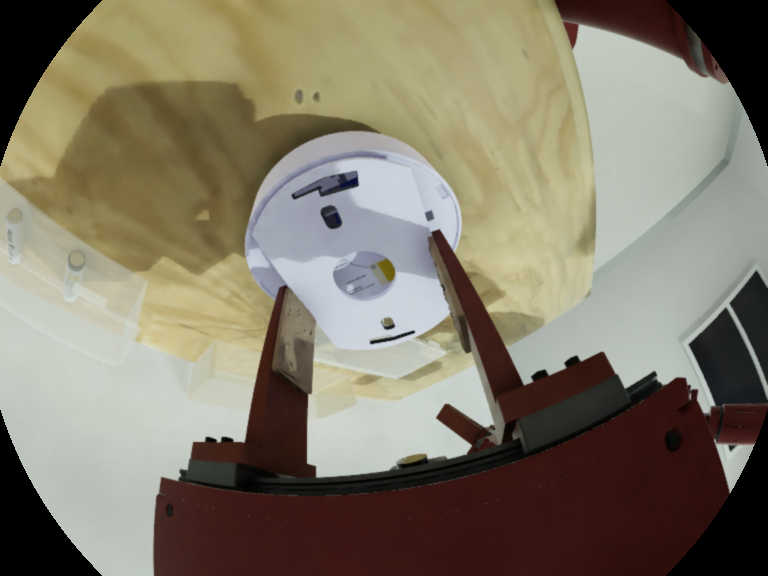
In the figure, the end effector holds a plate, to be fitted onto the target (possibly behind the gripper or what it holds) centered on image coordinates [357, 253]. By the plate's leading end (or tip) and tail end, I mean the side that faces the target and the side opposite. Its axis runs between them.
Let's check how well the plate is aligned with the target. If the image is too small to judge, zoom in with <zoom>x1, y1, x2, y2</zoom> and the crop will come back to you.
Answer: <zoom>110, 20, 550, 460</zoom>
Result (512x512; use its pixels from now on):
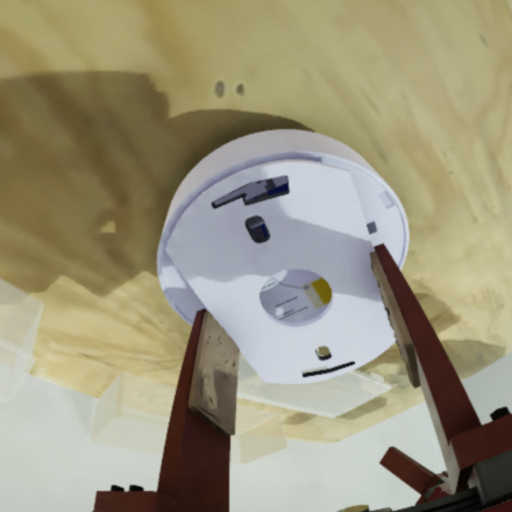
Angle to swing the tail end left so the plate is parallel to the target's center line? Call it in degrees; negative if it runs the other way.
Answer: -7
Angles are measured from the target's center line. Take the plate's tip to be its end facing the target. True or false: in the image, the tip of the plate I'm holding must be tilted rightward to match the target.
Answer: False
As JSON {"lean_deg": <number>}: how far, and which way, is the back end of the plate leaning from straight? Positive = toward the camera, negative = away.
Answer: {"lean_deg": 11}
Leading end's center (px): [294, 296]
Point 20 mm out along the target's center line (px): [298, 311]
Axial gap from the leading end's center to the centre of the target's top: 14 mm
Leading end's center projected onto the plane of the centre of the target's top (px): [288, 269]
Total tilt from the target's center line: 13°
